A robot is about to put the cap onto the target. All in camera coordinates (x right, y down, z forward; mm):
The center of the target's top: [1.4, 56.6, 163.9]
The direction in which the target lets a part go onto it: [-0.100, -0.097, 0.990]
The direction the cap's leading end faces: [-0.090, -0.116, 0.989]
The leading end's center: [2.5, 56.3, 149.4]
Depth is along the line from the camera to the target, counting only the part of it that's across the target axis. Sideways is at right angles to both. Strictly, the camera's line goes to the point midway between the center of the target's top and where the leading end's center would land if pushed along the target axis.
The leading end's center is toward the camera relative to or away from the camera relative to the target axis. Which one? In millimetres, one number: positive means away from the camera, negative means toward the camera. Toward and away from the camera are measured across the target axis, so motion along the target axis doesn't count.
-1.8

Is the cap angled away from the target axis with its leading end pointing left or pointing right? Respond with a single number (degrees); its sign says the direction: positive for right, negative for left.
+0.8

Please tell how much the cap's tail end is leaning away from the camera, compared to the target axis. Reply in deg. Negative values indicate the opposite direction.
+0.9
